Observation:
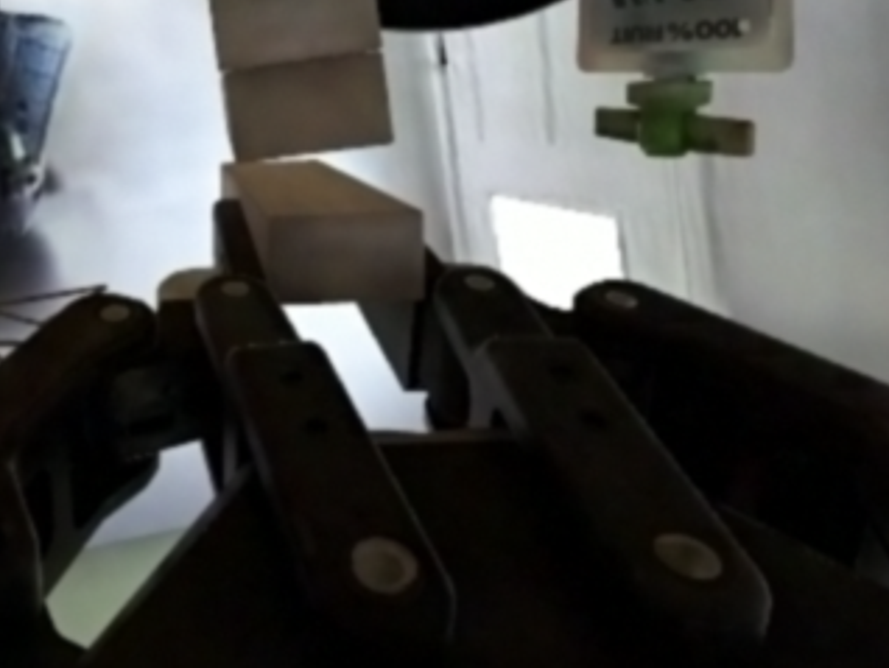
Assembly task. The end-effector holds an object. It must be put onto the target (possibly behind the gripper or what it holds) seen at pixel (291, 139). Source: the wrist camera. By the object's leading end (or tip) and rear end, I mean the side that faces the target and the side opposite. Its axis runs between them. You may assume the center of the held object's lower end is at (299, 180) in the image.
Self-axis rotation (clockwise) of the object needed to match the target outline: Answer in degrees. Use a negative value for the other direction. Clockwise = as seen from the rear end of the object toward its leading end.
-5.2

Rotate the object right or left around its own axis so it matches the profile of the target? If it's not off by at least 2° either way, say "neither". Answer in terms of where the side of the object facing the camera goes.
Left

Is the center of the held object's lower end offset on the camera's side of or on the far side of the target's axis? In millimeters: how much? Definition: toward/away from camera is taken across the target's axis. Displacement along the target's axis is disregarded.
Hard to tell from this view: somewhere between 19.0 mm to the camera's side and 12.0 mm to the far side. I'd look again from closer, or from another side.

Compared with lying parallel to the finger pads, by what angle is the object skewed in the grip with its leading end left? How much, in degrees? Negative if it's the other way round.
0.6

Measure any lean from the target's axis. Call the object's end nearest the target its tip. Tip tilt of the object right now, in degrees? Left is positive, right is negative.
-6.1°

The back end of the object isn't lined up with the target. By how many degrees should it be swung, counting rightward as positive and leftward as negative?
+6.1°
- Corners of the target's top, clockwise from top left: (225, 136), (329, 122), (398, 144), (232, 166)
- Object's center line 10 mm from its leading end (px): (300, 229)
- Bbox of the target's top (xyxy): [225, 122, 398, 166]

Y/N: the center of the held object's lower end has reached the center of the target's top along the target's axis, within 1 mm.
No
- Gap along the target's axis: 8.5 mm
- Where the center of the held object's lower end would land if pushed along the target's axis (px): (293, 139)
